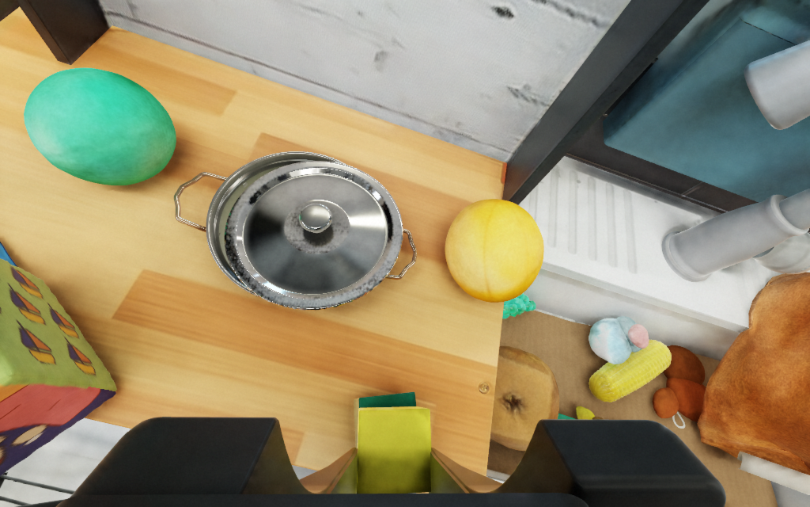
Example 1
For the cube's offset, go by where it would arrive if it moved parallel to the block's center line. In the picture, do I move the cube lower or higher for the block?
Move it higher in the picture.
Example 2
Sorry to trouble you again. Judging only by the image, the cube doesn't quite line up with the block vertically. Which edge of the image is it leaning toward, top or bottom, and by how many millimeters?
Bottom, 6 mm
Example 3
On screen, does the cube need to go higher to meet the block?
Yes
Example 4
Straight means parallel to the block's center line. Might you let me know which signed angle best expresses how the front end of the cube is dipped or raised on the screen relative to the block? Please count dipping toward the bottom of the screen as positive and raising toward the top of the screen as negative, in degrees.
-2°
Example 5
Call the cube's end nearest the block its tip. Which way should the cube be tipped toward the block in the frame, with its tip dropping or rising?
dropping
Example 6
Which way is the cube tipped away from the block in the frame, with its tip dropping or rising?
rising
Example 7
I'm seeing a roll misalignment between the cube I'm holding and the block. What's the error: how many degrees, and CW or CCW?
4° CW
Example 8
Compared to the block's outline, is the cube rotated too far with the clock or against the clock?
with
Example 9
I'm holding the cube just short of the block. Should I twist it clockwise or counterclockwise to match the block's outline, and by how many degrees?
Counterclockwise, 4 degrees.
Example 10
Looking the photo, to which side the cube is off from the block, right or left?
Left
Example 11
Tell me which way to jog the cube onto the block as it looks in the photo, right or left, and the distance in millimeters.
Right, 1 millimeter
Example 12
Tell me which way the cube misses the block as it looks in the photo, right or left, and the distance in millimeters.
Left, 1 millimeter
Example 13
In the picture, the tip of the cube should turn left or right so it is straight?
left
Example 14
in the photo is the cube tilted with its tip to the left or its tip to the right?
right
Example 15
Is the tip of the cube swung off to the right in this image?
Yes.
